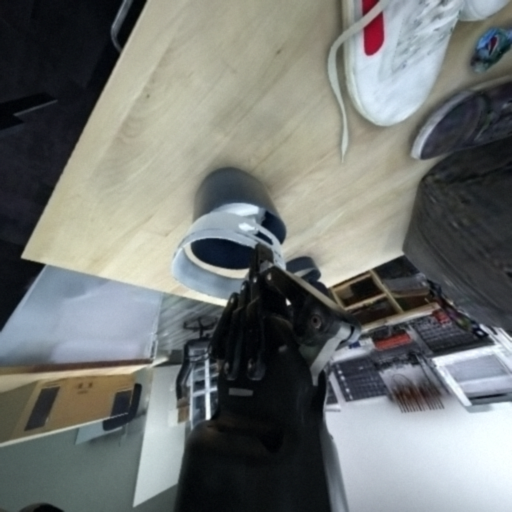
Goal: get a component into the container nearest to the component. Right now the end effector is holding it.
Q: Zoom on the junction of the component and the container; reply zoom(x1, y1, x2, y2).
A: zoom(130, 110, 350, 330)
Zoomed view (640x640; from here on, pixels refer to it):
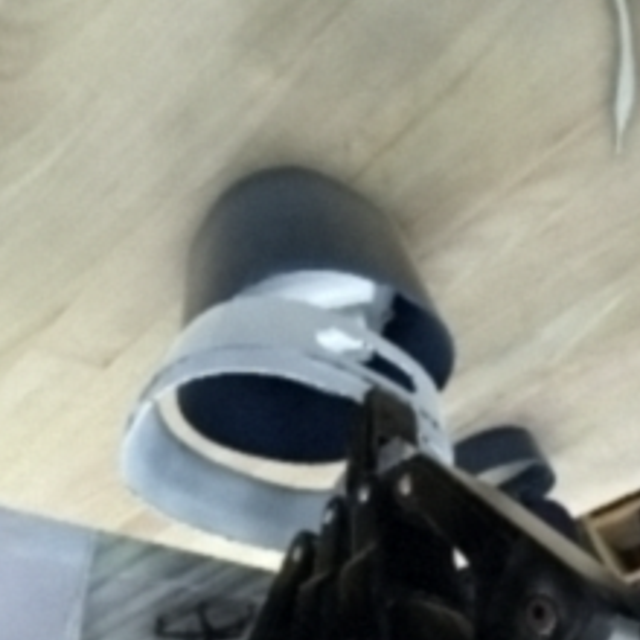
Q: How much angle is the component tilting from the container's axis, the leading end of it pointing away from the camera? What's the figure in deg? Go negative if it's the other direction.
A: +2
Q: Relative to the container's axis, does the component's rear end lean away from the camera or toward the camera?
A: toward
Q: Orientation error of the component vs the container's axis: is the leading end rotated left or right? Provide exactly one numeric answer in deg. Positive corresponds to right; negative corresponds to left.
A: +13
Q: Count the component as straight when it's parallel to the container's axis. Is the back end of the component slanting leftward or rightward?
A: It slants leftward.
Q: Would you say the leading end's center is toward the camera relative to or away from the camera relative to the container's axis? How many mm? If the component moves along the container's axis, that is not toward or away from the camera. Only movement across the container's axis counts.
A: Unclear from this view: probably between 6.0 mm toward and 4.0 mm away. A closer look or another angle would help.
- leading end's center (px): [298, 415]
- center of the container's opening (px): [321, 387]
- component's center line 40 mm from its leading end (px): [286, 485]
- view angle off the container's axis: 48°
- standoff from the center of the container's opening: 18.7 mm
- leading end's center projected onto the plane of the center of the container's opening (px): [293, 386]
